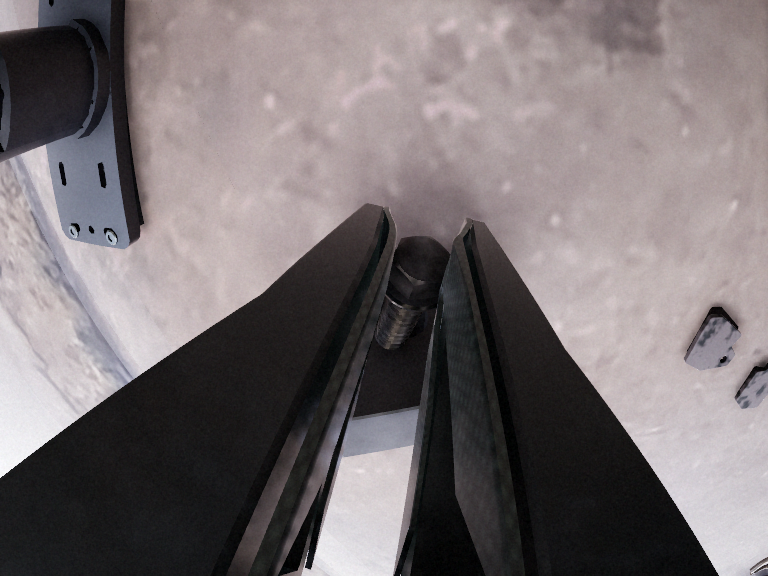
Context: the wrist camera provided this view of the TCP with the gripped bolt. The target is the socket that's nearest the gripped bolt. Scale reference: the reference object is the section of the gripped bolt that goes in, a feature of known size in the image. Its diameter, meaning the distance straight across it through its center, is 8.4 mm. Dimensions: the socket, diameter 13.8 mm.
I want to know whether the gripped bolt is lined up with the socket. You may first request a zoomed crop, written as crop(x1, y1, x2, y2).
crop(280, 190, 480, 390)
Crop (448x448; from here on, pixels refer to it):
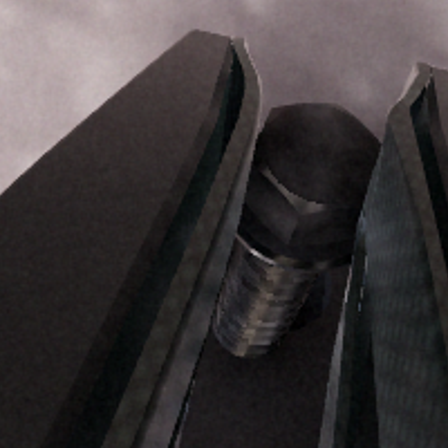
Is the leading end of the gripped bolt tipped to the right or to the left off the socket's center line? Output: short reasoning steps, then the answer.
Leading end at (249, 323)
30 mm back along its center line: (310, 180)
If it were straight, that would be at (248, 125)
The difference has a component of 62.4 px to the right
At about 11.8 px/mm, that's 62.4 / 11.8 = 5.3 mm
Its rear end leans asin(5.3 / 30) = 10° that way, so its leading end points to the left
Answer: Left
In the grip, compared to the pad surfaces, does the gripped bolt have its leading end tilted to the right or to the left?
Left
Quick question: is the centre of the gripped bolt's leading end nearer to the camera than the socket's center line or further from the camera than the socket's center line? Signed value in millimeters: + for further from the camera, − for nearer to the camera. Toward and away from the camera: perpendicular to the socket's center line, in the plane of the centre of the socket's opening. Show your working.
Leading end at (249, 323), socket at (273, 284)
Gap along the axis ≈ 1.7 mm
Pushed straight in, it lands at (249, 332)
Its miss has a component of 48.1 px nearer to the camera
Scale that way ≈ 7.01 px/mm
Offset = 48.1 / 7.01 = 6.9 mm
Answer: -6.9
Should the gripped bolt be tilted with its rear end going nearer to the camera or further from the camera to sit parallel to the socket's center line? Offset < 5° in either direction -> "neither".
Further
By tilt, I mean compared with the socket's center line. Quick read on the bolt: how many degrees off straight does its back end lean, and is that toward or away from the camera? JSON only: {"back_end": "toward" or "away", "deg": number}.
{"back_end": "toward", "deg": 11}
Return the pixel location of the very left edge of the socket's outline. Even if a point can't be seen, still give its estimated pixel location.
(213, 284)
